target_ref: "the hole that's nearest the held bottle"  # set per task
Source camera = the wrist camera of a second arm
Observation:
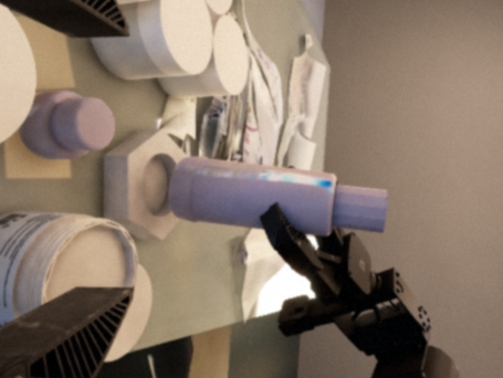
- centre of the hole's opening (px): (162, 184)
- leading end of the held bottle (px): (181, 187)
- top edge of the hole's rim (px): (163, 153)
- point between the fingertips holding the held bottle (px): (268, 184)
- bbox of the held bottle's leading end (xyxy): [167, 158, 193, 216]
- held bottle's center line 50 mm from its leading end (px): (222, 192)
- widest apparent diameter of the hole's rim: 64 px
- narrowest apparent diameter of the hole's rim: 39 px
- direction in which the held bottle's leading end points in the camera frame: [-0.98, -0.10, 0.19]
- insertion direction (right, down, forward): [-0.94, -0.01, 0.33]
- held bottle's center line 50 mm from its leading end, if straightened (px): (219, 188)
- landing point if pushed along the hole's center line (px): (160, 186)
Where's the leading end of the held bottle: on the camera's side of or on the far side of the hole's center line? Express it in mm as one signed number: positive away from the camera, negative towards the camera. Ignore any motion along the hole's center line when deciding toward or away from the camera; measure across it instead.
-2.8
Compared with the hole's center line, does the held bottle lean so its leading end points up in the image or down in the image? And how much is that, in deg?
up, 5°
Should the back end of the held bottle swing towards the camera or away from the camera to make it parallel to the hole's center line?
towards
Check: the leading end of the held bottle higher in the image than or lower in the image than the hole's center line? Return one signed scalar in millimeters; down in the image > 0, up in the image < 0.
2.1
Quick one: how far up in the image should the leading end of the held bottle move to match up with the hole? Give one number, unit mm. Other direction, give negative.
2.1
